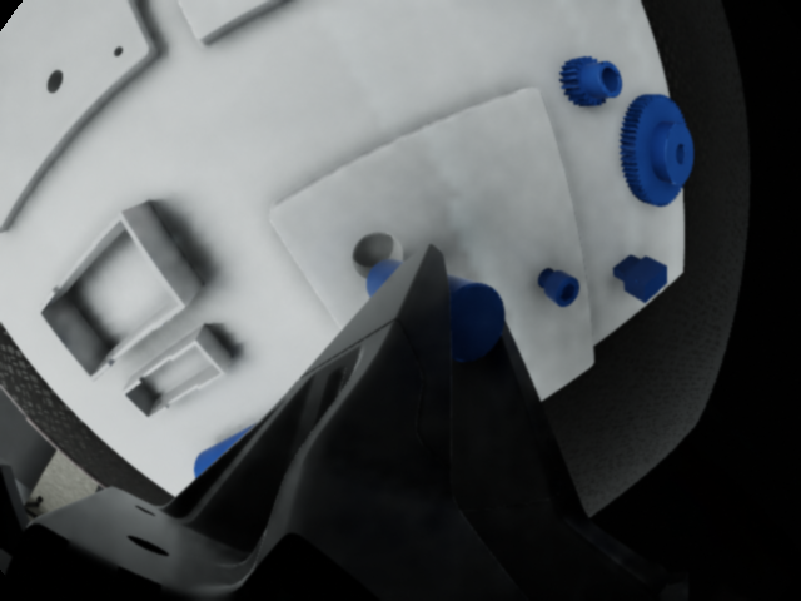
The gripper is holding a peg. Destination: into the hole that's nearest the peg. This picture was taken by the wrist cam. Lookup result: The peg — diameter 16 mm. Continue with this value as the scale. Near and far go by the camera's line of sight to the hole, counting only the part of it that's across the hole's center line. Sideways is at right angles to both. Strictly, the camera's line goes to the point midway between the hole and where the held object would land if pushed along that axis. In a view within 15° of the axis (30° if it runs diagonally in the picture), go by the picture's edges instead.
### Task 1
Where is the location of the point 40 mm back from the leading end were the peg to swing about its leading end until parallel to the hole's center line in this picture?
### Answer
(428, 351)
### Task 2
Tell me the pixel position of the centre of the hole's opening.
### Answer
(378, 257)
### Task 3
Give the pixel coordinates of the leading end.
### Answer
(389, 283)
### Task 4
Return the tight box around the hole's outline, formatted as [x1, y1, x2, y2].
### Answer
[352, 232, 402, 280]
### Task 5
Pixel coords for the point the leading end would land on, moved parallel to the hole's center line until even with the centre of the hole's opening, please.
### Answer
(385, 276)
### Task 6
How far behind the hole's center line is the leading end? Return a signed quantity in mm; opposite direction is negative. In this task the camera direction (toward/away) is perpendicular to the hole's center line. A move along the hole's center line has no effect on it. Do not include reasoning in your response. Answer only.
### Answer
7.5
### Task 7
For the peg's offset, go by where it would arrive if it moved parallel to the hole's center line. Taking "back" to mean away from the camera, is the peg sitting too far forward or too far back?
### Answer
too far back
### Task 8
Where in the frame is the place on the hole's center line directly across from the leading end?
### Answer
(381, 263)
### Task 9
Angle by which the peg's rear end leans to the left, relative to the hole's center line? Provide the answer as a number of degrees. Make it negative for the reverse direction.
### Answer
-12
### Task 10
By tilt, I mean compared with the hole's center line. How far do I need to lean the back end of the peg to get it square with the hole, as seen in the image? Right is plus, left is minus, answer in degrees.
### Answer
-12°
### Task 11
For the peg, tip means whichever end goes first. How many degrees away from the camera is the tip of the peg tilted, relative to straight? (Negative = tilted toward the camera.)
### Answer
7°
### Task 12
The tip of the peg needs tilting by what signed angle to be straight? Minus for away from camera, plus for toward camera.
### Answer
+7°
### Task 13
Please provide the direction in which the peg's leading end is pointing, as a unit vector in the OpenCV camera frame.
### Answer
[-0.36, -0.21, 0.91]
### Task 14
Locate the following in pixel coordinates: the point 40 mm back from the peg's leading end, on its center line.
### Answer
(451, 312)
